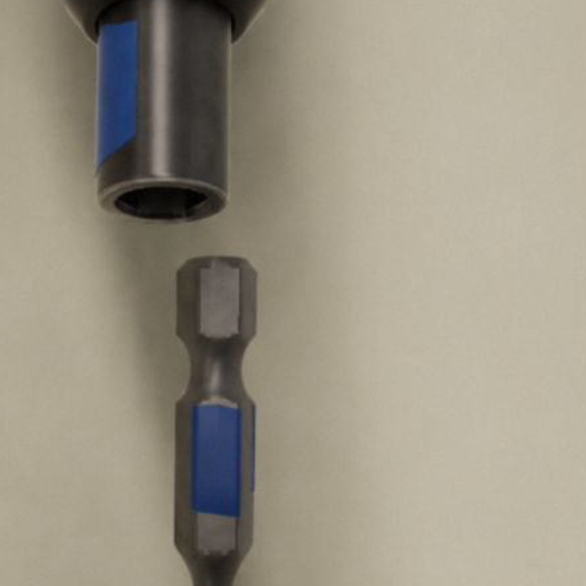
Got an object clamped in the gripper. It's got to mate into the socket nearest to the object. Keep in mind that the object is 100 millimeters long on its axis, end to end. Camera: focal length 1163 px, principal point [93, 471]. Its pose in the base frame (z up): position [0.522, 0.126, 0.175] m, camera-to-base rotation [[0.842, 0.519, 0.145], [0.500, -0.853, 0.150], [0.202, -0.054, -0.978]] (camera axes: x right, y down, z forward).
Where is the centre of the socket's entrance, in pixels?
[162, 203]
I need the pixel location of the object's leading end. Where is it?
[216, 258]
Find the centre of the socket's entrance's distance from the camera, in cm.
9.2 cm
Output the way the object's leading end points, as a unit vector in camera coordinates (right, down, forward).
[0.00, -1.00, -0.08]
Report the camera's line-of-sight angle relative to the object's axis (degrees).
84.3
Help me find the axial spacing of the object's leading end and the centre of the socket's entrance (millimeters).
0.5
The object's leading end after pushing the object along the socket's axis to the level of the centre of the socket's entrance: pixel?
[216, 253]
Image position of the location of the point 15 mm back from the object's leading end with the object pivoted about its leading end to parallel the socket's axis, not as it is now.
[215, 427]
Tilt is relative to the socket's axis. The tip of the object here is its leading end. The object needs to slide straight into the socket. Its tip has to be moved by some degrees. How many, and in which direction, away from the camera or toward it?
10.7 degrees, away from the camera.
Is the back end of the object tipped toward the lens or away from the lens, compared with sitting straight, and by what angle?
Away from the lens, 10.7°
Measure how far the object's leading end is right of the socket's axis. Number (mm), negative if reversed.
4.5
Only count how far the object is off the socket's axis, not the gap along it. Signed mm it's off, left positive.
-4.5 mm
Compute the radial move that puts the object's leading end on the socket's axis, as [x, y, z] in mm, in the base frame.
[-7.3, -3.5, 11.5]
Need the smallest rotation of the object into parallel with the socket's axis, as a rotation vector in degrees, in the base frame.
[-9, -5, -3]
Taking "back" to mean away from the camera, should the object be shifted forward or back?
forward
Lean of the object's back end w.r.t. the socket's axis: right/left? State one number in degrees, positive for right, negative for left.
0.1
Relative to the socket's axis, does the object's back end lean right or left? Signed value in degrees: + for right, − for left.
0.1
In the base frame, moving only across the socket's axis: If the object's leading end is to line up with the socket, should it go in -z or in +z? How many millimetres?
11.5 mm +z
